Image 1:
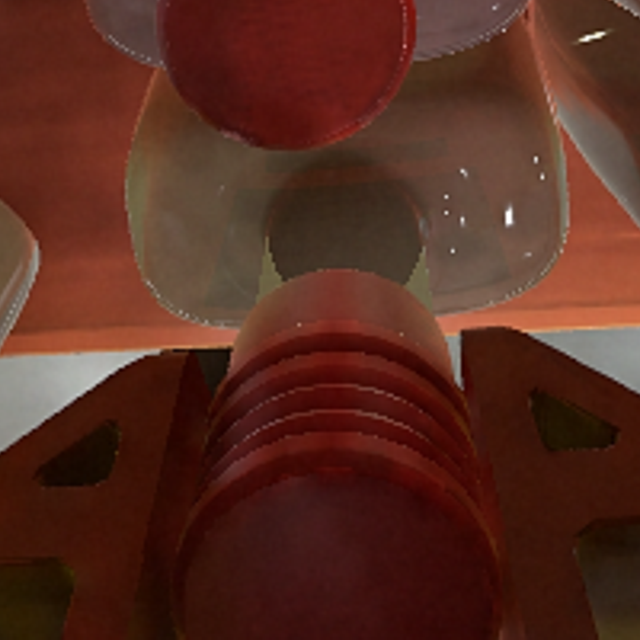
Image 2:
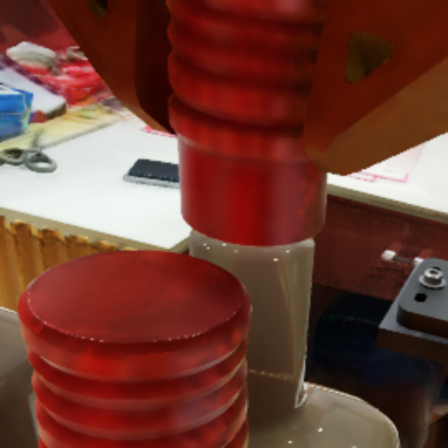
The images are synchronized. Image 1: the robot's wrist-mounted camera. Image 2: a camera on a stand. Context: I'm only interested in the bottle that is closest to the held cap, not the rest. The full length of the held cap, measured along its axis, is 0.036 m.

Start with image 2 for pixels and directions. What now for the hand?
It's lined up and straight, so guide it straight on.
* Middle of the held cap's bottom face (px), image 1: [340, 370]
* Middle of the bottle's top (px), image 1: [343, 354]
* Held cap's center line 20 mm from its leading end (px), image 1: [338, 481]
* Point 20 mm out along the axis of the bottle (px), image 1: [341, 466]
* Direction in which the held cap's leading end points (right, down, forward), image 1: [0.05, -0.20, 0.98]
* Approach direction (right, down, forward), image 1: [0.05, -0.24, 0.97]
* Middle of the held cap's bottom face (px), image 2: [255, 218]
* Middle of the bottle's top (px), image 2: [253, 238]
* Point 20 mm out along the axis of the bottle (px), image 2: [257, 112]
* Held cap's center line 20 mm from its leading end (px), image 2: [257, 88]
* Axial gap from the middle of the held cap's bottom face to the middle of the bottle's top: 3.6 mm
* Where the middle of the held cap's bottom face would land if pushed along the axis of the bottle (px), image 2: [254, 239]
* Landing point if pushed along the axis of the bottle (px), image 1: [341, 352]
